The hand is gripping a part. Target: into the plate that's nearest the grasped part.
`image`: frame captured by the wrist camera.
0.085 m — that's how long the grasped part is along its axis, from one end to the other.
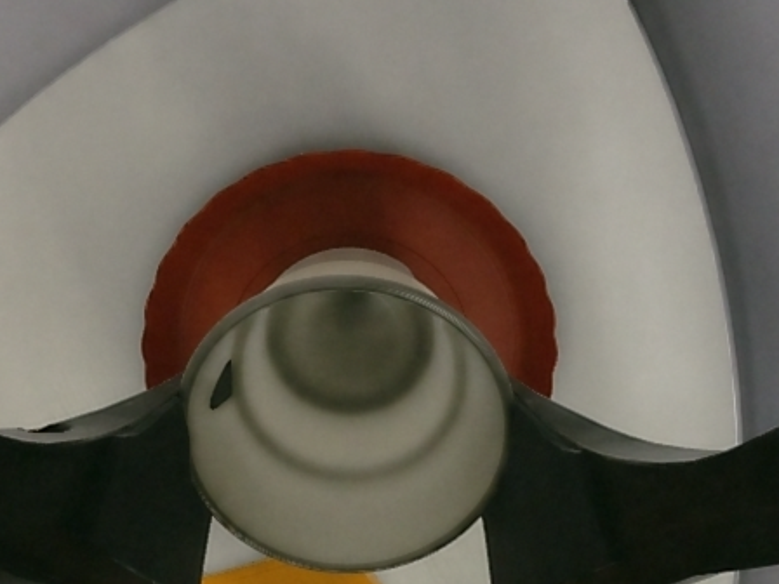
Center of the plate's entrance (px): [348, 374]
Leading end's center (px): [349, 335]
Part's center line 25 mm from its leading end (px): [348, 358]
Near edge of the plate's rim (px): [355, 153]
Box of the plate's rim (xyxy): [145, 154, 553, 538]
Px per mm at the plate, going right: 2.5
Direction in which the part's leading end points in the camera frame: [-0.01, -0.25, 0.97]
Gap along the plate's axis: 3.7 mm
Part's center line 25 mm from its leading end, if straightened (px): [348, 357]
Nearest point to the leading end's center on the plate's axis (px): [348, 378]
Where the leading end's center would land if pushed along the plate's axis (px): [349, 332]
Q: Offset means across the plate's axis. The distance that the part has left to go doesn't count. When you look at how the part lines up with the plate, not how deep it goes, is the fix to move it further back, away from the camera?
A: Yes
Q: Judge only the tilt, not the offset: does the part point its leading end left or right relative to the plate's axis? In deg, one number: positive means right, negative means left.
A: 0
